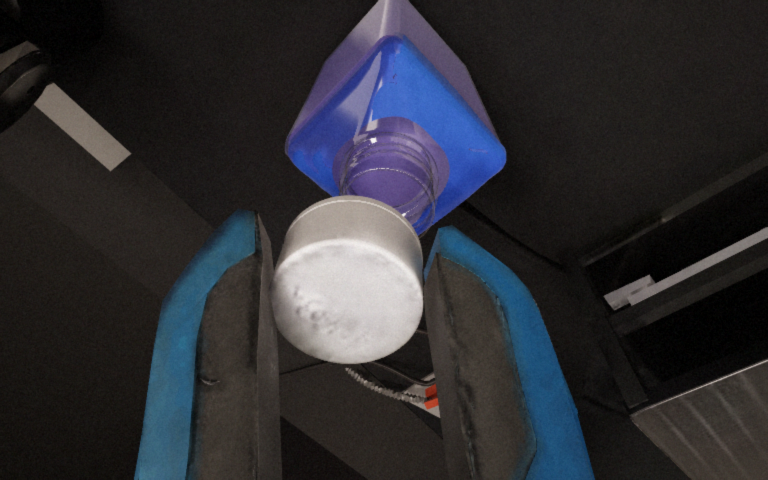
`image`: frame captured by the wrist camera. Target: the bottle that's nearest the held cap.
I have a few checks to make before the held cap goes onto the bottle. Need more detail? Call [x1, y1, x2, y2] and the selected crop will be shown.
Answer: [230, 70, 530, 370]
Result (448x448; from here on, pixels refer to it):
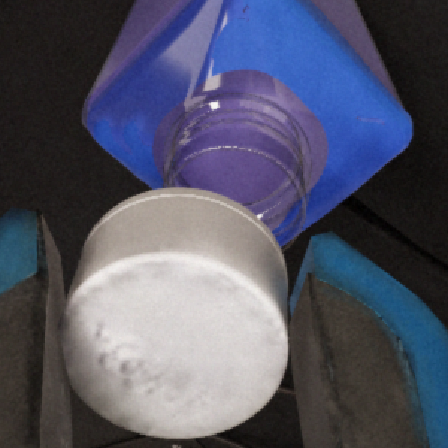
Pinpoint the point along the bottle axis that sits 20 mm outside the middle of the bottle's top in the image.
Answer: [231, 261]
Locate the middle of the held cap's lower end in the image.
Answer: [183, 281]
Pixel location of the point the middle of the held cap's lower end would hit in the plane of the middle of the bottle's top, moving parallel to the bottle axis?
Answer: [192, 205]
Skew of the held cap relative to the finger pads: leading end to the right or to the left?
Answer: right
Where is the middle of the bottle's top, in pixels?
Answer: [233, 210]
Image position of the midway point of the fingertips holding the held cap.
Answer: [181, 243]
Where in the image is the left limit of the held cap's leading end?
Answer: [78, 273]
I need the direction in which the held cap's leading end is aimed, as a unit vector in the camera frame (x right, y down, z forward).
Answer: [0.02, -0.49, 0.87]
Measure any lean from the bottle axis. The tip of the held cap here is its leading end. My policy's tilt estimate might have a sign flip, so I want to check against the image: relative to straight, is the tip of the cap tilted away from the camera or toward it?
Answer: The tip is tilted away from the camera.
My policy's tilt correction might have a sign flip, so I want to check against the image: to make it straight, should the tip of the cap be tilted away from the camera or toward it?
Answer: The tip should be tilted toward the camera.
